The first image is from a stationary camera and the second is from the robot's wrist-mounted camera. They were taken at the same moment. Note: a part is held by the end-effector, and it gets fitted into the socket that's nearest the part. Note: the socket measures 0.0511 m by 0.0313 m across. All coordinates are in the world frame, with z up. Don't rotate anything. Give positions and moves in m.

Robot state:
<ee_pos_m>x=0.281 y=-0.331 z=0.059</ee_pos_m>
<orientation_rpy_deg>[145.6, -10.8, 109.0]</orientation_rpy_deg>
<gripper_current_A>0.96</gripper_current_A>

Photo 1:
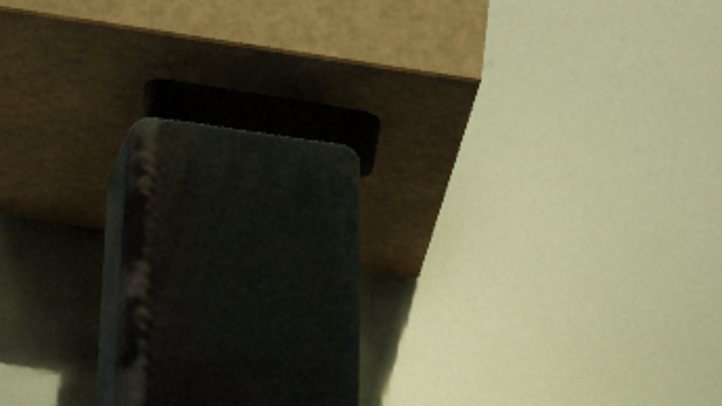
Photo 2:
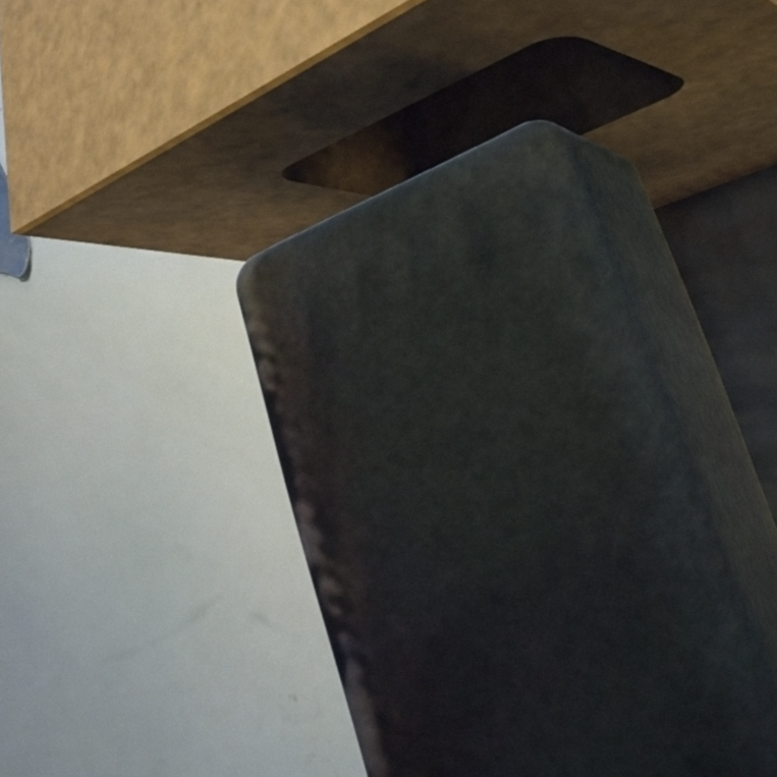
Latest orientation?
[145.6, -10.8, 109.0]
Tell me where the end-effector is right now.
x=0.281 y=-0.331 z=0.059
